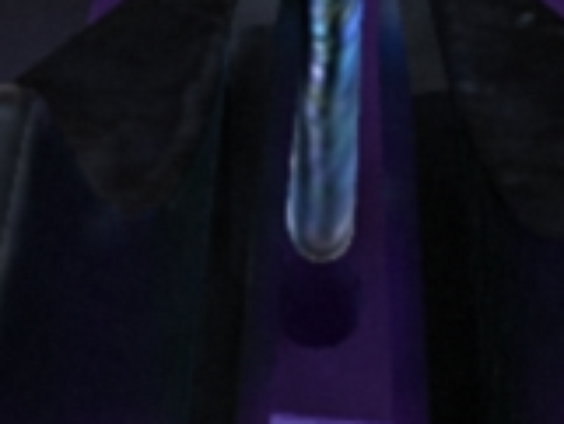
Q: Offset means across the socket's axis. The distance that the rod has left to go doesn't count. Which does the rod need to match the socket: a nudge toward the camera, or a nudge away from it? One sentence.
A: It needs a nudge toward the camera.
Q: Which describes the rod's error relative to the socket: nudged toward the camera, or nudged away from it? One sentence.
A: It's nudged away from the camera.
